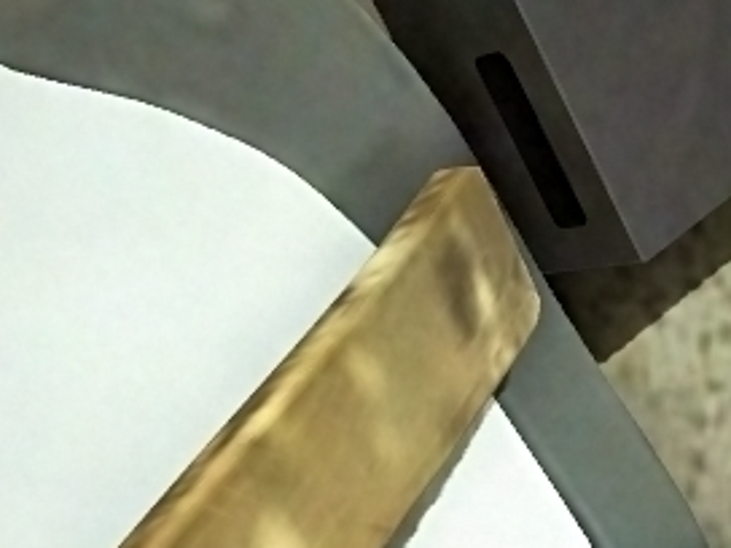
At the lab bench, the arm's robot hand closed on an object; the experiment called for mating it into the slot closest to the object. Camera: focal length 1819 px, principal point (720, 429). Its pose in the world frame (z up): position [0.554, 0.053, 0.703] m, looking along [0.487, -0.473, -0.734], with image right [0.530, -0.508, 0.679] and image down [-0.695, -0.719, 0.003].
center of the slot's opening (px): (531, 142)
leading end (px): (496, 237)
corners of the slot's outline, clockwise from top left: (471, 58), (503, 49), (590, 224), (557, 229)
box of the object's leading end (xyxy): [450, 162, 541, 308]
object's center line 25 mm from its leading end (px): (427, 328)
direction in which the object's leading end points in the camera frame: [0.24, -0.54, 0.81]
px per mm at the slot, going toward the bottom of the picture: 7.5
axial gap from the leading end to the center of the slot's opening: 1.15 cm
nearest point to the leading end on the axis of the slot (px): (473, 182)
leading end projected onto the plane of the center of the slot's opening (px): (552, 196)
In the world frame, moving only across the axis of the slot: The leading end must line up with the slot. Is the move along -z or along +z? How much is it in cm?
0.11 cm +z
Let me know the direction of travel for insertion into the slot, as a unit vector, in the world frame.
[0.98, -0.19, 0.00]
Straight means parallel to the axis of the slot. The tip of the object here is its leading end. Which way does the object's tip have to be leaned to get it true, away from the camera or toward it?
Toward
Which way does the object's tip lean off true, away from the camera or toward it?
Away
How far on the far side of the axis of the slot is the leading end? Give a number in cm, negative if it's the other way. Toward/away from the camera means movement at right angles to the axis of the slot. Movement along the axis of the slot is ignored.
0.33
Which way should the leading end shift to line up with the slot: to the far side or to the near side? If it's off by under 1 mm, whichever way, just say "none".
near side
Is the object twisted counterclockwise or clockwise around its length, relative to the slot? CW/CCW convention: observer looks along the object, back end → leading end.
clockwise
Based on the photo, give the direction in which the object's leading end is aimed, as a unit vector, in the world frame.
[0.89, -0.12, -0.43]
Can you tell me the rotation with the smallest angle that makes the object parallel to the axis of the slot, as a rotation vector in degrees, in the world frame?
[-5, -25, -3]
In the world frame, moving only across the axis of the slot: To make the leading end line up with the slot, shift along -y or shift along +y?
+y
